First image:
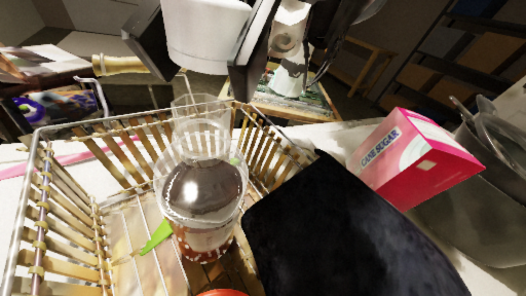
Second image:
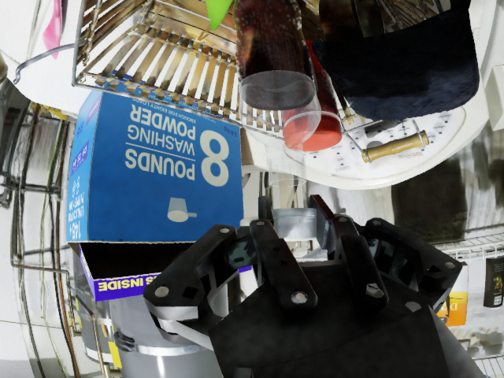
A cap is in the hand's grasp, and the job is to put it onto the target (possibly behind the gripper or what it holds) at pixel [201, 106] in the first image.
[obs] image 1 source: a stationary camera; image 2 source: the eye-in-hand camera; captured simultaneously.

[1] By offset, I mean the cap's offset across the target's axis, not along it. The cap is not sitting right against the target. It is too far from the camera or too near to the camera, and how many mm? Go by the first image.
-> Too far from the camera, by 5 mm.

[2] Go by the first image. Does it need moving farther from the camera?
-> No.

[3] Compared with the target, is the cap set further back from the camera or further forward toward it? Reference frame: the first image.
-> Further back

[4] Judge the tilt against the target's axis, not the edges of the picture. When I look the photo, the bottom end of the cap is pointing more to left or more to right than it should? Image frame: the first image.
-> right

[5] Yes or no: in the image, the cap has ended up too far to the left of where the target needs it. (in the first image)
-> No

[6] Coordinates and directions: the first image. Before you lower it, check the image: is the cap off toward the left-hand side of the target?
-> No

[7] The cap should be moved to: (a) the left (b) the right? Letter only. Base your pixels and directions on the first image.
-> a
